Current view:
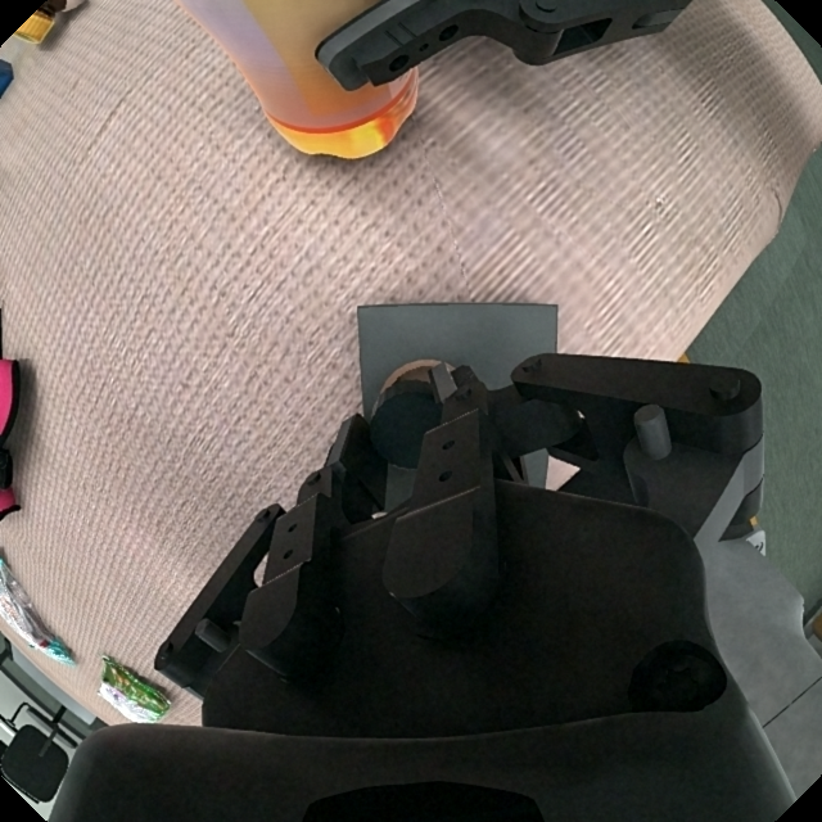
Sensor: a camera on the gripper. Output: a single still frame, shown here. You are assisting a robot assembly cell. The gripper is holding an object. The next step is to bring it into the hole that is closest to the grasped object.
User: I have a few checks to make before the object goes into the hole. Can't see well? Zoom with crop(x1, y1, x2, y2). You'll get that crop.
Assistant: crop(280, 280, 500, 500)
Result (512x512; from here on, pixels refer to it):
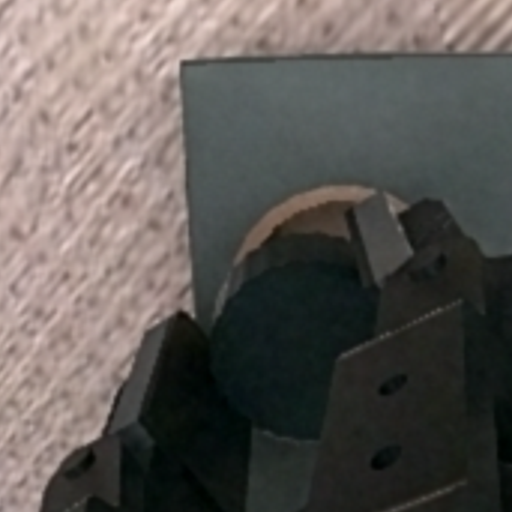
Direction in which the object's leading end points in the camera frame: [0.00, -0.36, 0.93]
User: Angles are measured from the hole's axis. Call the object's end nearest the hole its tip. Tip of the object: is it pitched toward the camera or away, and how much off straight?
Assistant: Toward, 5°
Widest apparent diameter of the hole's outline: 199 px
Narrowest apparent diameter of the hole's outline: 190 px
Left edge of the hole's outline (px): (243, 310)
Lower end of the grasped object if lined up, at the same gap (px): (346, 319)
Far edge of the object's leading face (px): (319, 405)
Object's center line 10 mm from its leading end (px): (309, 346)
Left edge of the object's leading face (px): (215, 331)
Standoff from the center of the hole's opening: 12.0 mm
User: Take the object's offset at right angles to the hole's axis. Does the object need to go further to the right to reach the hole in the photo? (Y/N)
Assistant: Y
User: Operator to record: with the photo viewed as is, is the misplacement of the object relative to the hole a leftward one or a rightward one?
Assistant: Leftward
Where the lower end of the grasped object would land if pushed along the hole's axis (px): (308, 301)
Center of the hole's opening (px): (342, 299)
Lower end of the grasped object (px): (309, 321)
